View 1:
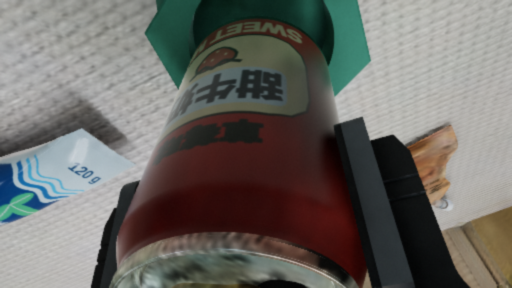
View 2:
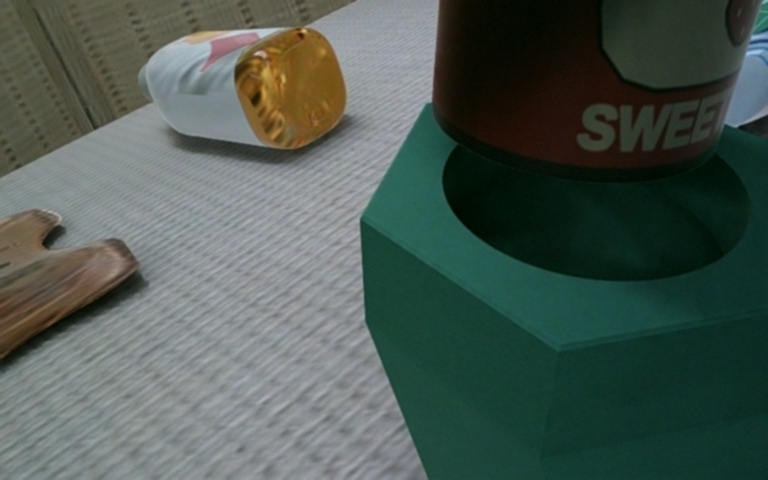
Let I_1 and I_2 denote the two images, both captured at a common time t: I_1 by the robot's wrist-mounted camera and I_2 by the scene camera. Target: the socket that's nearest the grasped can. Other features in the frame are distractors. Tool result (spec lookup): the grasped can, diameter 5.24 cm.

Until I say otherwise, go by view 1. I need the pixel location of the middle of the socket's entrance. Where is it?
(261, 48)

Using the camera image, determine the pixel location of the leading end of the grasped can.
(258, 84)

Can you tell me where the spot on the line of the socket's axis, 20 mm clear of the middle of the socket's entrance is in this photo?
(264, 70)

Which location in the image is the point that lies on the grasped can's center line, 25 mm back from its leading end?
(254, 123)

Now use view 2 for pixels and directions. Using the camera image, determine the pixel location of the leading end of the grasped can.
(569, 118)

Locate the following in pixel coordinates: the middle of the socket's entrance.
(591, 182)

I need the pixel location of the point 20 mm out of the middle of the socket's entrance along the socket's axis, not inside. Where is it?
(609, 82)

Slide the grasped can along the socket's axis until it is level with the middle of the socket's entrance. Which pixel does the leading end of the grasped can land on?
(565, 150)

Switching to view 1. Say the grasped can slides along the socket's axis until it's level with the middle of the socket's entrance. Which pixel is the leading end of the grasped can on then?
(258, 76)

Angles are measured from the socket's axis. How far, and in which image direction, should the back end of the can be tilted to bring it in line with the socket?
5° to the right

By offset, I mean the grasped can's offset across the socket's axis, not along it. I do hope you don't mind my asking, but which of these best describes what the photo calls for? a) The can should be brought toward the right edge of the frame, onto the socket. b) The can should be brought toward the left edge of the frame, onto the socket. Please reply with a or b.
a

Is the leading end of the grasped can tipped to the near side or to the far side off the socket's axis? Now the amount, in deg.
3° to the near side

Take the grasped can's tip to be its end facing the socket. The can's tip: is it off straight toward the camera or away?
Toward, by 3°.

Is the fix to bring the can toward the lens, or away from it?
Toward the lens, 11.2 mm.

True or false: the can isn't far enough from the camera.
False
